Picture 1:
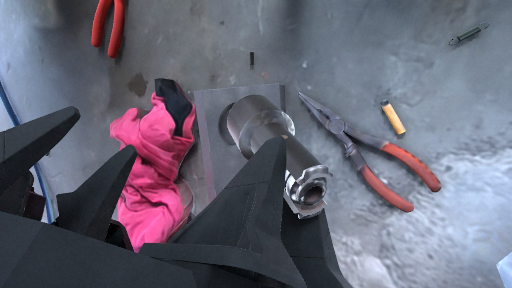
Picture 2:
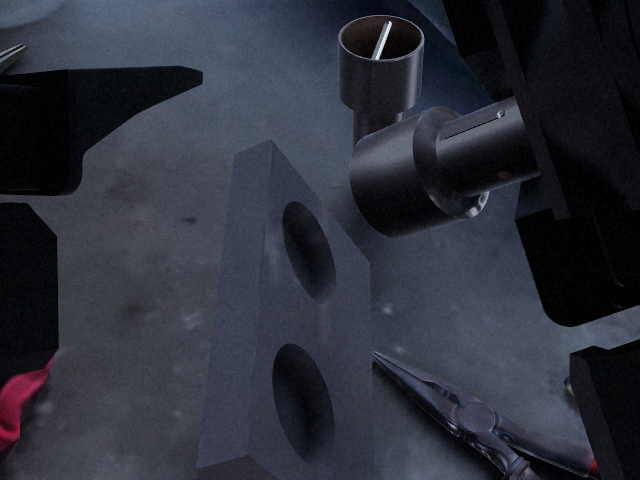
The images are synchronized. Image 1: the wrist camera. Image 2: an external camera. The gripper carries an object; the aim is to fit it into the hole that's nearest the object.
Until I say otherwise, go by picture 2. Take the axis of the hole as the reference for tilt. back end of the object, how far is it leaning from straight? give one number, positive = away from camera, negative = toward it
-24°

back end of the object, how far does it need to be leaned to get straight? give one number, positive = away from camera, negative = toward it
+24°

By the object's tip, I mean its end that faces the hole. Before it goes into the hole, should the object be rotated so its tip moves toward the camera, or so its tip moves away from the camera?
It should be rotated so its tip moves toward the camera.

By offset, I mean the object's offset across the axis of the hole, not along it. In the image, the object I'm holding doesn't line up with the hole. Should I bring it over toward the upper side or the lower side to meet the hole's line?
lower
